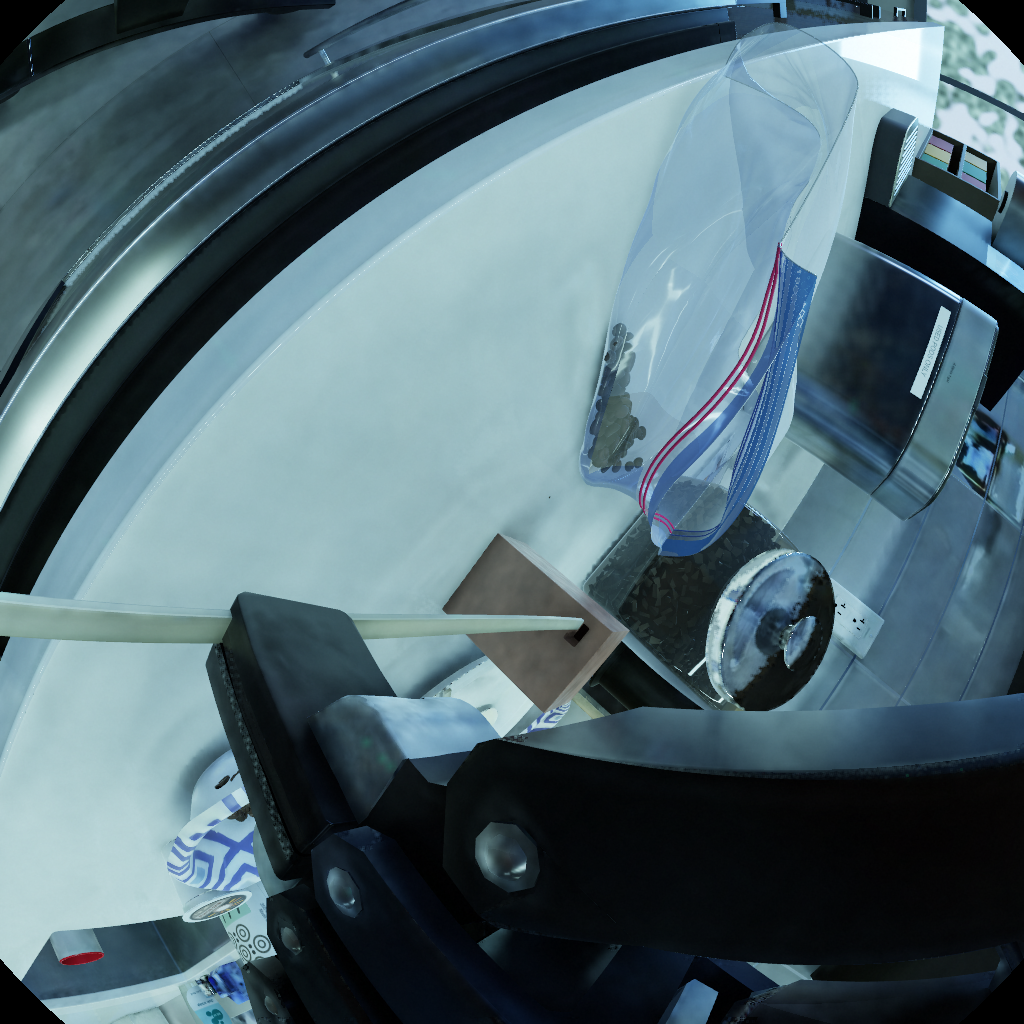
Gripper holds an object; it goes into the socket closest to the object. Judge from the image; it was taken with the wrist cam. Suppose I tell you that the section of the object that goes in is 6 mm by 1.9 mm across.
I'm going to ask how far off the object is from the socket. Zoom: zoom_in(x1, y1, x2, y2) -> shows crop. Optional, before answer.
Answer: zoom_in(530, 580, 630, 680)
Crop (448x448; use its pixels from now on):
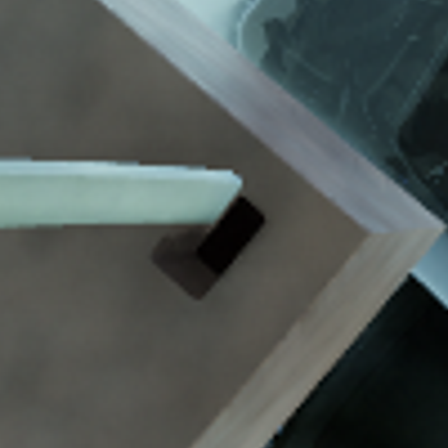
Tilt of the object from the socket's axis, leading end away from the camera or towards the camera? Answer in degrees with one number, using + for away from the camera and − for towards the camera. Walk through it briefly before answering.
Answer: Leading end at x=222, y=196
50 mm back along its center line: x=29, y=215
If it were straight, that would be at x=24, y=196
The difference has a component of 4.2 px towards the camera
At about 11.69 px/mm, that's 4.2 / 11.69 = 0.4 mm
Its tail end leans asin(0.4 / 50) = 0° that way
So: 0
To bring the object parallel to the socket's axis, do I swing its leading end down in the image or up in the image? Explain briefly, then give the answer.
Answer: Leading end at x=222, y=196
50 mm back along its center line: x=29, y=215
If it were straight, that would be at x=24, y=196
The difference has a component of 19.4 px down in the image
At about 12.6 px/mm, that's 19.4 / 12.6 = 1.5 mm
Its tail end leans asin(1.5 / 50) = 2° that way, so its leading end points up in the image
So: Down
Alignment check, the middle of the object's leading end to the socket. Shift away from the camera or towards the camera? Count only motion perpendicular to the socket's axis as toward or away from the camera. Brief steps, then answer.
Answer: Leading end at x=222, y=196, socket at x=207, y=238
Gap along the axis ≈ 4.1 mm
Pushed straight in, it lands at x=234, y=196
Its miss has a component of 28.6 px towards the camera
Scale that way ≈ 9.25 px/mm
Offset = 28.6 / 9.25 = 3.1 mm
So: Away
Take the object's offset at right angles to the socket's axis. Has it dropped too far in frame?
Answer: No
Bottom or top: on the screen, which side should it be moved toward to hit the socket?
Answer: bottom
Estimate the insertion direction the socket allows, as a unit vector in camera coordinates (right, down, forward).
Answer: [0.44, 0.22, 0.87]
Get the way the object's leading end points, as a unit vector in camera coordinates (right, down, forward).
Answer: [0.44, 0.19, 0.88]
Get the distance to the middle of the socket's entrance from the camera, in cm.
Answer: 21.8 cm
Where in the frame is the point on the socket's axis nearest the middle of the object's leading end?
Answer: x=194, y=238
